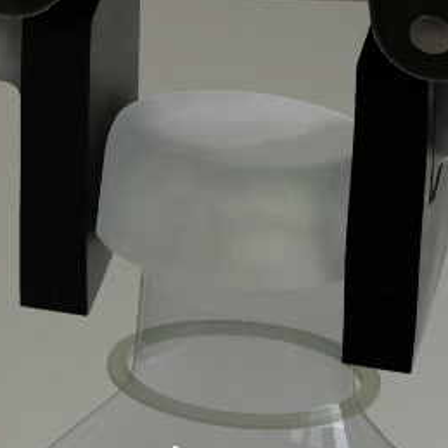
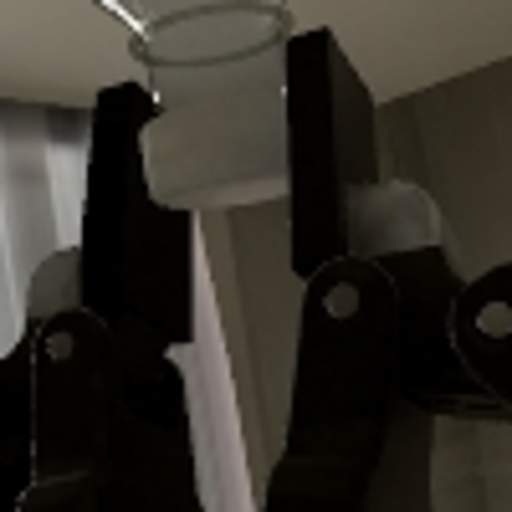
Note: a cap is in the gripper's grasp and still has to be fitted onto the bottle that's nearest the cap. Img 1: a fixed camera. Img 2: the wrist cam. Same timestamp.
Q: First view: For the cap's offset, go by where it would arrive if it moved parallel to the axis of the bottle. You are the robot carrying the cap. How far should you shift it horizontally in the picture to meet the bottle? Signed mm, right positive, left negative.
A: +2.1 mm
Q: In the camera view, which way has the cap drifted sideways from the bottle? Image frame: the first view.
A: To the left
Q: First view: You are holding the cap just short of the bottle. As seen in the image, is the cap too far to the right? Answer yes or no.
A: No
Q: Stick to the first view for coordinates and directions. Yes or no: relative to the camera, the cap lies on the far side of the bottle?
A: No
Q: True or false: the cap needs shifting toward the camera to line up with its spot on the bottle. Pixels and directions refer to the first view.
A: False
